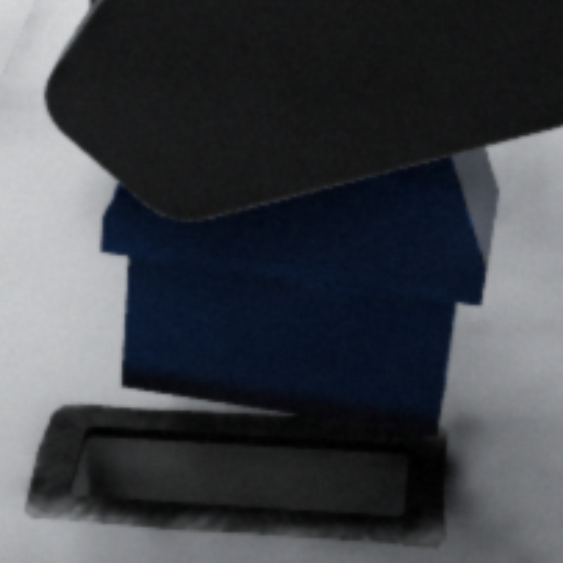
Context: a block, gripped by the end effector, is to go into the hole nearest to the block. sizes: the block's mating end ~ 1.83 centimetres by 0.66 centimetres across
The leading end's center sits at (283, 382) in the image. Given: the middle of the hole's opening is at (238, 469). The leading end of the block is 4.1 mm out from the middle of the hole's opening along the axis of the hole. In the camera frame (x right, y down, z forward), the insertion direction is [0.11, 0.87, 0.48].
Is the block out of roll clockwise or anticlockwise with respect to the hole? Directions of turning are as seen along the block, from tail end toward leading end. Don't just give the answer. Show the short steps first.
Across its leading end, its midline runs from (131, 358) to (442, 406)
Matched to the hole, that would run from (129, 362) to (442, 401)
So it's rolled about 3° clockwise
=> clockwise
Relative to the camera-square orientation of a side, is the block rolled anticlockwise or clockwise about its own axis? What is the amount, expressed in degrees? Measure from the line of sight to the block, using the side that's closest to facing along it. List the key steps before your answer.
Across its leading end, its midline runs from (131, 358) to (442, 406)
Square to the camera, that would run from (129, 365) to (443, 398)
So it's rolled about 5° clockwise
=> 5° clockwise
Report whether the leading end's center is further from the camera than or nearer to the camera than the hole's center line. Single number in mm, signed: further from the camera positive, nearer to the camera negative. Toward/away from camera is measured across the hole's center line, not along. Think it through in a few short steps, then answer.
Leading end at (283, 382), hole at (238, 469)
Gap along the axis ≈ 4.1 mm
Pushed straight in, it lands at (284, 439)
Its miss has a component of 29.9 px further from the camera
Scale that way ≈ 9.26 px/mm
Offset = 29.9 / 9.26 = 3.2 mm
=> +3.2
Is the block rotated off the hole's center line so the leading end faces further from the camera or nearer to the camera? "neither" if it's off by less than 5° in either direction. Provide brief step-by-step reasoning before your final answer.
If it were straight, the block would be seen about 58° from end-on
It's seen about 57° from end-on
Its tail end leans 58 - 57 = 1° nearer to the camera, so its leading end points further from the camera
=> neither
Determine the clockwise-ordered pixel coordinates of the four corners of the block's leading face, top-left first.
(141, 331), (447, 376), (437, 437), (120, 387)
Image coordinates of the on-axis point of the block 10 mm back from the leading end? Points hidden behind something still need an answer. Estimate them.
(298, 235)
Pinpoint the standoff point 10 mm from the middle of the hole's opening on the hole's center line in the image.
(235, 324)
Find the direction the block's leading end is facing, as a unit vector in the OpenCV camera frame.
[0.03, 0.86, 0.51]
